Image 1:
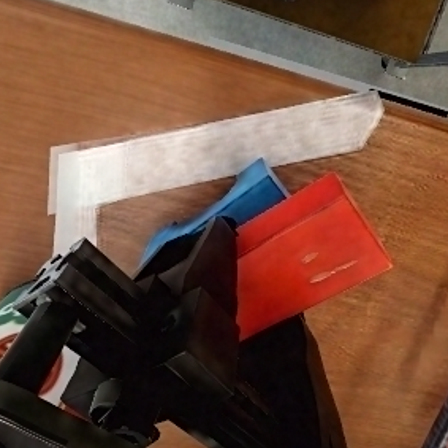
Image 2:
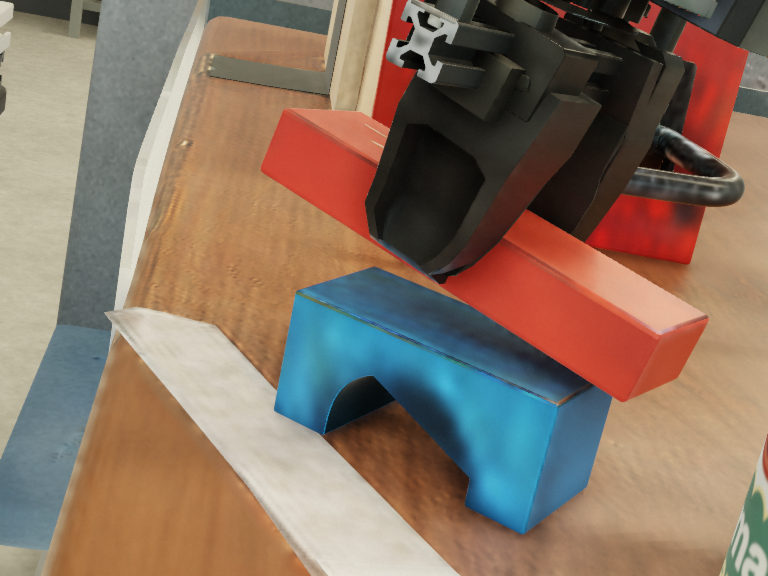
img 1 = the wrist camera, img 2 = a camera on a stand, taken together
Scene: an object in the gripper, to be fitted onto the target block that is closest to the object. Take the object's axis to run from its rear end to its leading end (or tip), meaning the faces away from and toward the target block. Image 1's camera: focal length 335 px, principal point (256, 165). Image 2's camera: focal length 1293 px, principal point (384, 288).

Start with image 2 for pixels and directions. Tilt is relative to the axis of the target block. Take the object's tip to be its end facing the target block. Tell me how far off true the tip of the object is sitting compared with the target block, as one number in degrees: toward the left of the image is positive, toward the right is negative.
11°
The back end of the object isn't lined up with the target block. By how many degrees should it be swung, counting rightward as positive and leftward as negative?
-11°
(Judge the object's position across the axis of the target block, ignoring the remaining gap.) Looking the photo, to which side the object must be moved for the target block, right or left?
Right
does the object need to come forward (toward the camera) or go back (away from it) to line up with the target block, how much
forward, 4.3 mm
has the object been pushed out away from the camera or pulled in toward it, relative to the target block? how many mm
pushed out away from the camera, 4.3 mm
